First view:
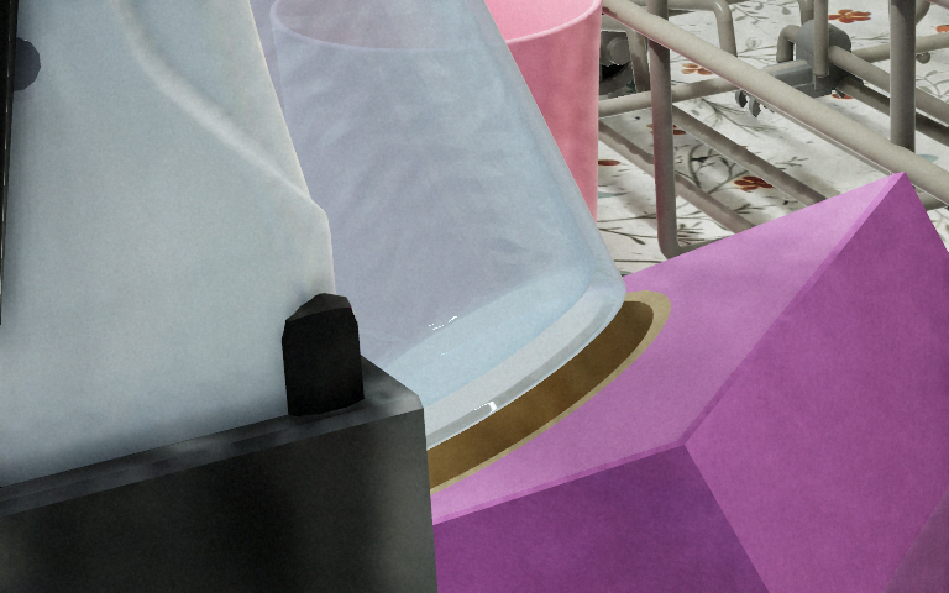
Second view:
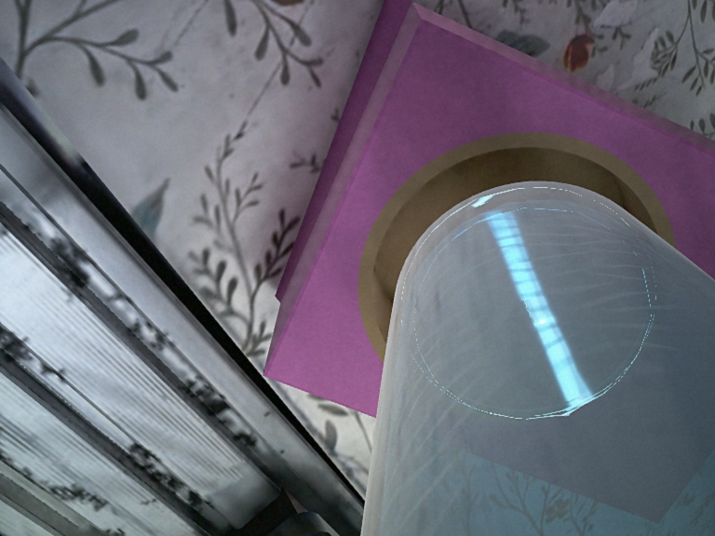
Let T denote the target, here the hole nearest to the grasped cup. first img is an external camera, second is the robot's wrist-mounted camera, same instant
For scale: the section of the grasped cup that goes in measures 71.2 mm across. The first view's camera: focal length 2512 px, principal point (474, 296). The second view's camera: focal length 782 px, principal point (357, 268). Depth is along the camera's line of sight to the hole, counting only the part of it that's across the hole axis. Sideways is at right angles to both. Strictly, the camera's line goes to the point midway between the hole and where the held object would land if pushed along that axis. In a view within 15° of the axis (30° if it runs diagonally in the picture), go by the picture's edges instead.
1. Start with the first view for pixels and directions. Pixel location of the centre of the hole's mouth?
(478, 406)
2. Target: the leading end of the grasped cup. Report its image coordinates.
(471, 383)
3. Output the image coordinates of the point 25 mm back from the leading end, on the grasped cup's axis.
(401, 267)
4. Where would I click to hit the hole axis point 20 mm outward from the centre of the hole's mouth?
(424, 315)
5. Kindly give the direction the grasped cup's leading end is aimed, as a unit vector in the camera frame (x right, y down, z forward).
[0.51, 0.84, 0.18]
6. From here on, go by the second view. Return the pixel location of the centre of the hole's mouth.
(516, 288)
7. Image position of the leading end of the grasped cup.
(527, 308)
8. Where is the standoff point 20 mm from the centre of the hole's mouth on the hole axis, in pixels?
(531, 324)
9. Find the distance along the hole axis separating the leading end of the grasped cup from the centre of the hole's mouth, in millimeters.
5.4
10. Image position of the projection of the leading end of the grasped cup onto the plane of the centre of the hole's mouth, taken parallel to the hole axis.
(523, 299)
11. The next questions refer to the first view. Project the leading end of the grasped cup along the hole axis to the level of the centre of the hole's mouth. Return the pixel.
(485, 407)
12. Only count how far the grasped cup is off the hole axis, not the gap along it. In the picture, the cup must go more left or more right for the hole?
More left
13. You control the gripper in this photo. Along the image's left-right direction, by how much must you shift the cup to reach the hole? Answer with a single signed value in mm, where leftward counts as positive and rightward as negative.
+1.1 mm
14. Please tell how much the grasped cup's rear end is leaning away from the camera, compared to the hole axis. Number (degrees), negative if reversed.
1
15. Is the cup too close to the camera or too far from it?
Too close
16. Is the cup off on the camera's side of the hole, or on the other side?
the camera's side
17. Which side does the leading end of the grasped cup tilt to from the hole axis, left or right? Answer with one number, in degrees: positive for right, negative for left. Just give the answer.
1
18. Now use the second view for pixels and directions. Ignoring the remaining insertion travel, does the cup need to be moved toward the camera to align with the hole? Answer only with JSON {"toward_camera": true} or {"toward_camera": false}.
{"toward_camera": true}
